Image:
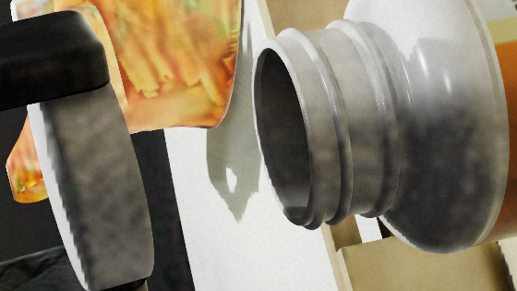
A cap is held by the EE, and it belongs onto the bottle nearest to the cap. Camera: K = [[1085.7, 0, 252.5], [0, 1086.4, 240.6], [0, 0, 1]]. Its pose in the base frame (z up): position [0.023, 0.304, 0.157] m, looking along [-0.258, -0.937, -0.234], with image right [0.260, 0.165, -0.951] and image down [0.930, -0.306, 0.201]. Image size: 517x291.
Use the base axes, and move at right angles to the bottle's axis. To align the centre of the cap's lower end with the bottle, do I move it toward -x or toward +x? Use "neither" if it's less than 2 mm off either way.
neither

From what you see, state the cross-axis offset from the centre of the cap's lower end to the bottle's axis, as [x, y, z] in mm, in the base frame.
[-1.5, -3.9, 0.0]

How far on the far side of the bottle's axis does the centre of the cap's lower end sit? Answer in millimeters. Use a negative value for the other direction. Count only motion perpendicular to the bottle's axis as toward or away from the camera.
-4.2

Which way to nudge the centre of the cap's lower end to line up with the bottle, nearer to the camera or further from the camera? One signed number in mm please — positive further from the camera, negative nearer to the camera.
4.2

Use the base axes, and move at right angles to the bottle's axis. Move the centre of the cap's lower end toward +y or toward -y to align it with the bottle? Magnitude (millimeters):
3.9 mm -y

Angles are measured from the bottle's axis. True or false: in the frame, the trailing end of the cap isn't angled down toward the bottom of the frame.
False

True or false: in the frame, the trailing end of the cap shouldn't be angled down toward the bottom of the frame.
True

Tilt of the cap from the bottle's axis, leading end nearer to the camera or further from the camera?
Further

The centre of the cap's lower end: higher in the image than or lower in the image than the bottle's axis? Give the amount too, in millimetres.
0.0 mm

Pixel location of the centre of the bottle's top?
(279, 133)

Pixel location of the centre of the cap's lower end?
(117, 164)

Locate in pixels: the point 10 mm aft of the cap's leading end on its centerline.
(61, 179)

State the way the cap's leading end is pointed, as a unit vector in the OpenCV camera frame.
[0.93, -0.27, 0.26]

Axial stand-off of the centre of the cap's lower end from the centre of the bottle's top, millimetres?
31.3 mm

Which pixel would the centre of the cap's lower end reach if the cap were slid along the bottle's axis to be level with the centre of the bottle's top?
(286, 132)

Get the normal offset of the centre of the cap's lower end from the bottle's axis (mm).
4.2
